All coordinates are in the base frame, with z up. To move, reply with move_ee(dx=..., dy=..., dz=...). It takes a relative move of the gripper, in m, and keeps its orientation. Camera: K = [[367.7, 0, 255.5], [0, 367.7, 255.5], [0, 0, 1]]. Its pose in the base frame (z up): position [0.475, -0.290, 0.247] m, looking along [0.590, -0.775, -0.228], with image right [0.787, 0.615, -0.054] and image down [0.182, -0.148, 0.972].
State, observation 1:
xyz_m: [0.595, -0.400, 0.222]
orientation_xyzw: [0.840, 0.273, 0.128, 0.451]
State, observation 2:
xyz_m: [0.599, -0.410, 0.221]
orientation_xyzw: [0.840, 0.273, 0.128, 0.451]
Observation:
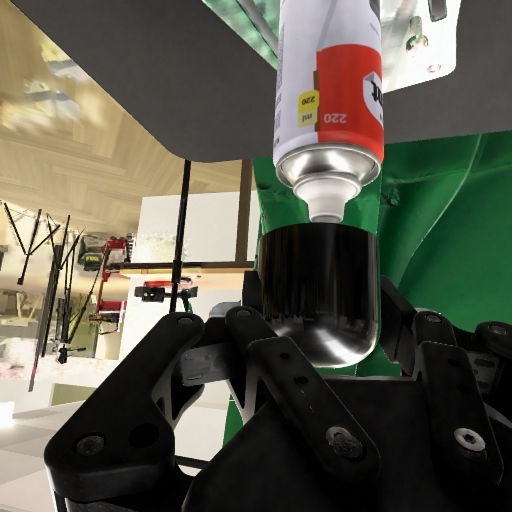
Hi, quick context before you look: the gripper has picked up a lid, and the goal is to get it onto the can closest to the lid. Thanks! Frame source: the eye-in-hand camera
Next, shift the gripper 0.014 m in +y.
move_ee(dx=0.000, dy=0.014, dz=0.000)
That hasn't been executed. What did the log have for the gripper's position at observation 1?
[0.595, -0.400, 0.222]
